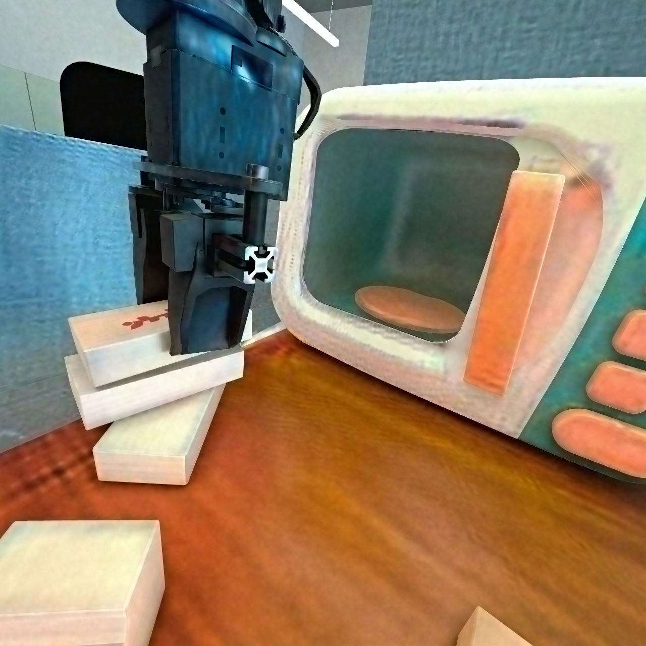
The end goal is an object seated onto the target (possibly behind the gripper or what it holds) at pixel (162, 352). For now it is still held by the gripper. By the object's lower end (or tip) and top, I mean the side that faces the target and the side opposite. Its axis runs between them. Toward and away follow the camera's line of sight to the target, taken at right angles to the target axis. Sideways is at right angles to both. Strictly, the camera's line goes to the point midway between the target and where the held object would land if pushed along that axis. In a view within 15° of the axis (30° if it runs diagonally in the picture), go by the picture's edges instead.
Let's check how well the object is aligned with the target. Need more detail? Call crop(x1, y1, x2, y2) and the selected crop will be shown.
crop(0, 130, 390, 520)
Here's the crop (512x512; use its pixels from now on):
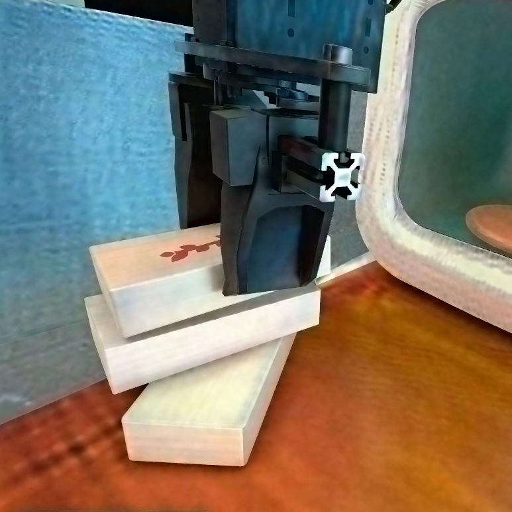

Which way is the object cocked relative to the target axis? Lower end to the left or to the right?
Right

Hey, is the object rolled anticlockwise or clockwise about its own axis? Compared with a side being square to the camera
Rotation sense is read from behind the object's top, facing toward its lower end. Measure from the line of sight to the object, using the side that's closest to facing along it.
Anticlockwise

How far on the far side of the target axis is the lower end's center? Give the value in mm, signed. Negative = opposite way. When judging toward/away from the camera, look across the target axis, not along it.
1.2
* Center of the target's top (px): (212, 292)
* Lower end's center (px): (225, 281)
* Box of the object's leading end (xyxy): [100, 243, 331, 339]
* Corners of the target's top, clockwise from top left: (82, 295), (281, 256), (322, 290), (102, 350)
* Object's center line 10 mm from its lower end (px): (221, 253)
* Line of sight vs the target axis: 60°
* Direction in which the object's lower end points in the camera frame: [-0.09, 0.90, 0.43]
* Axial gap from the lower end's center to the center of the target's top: 3.2 mm
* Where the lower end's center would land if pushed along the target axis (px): (225, 289)
